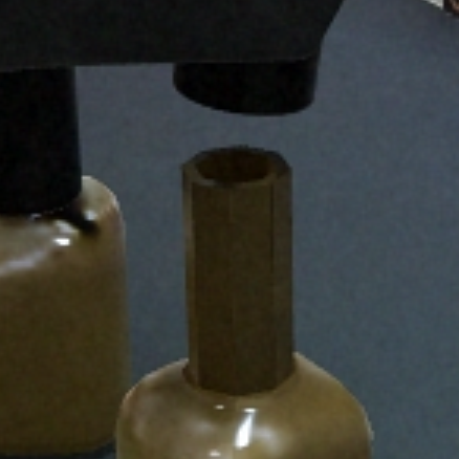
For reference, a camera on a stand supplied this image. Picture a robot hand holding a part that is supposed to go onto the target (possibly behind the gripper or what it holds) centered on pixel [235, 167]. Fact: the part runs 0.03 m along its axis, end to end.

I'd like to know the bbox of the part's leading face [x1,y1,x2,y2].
[171, 73, 314, 119]
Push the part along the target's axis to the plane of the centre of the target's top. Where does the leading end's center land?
(244, 143)
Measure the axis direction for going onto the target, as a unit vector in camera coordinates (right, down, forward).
[-0.02, 0.90, 0.44]
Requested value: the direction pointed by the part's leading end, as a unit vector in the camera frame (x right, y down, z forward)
[-0.15, 0.93, 0.35]
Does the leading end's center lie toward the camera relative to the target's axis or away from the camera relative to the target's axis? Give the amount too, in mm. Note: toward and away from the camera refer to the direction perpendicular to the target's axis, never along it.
Away, 6.4 mm
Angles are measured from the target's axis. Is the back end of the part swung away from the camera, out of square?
Yes
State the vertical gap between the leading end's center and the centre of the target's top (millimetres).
5.7 mm
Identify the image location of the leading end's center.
(243, 95)
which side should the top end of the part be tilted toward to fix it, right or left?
left
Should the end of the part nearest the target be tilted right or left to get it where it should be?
right
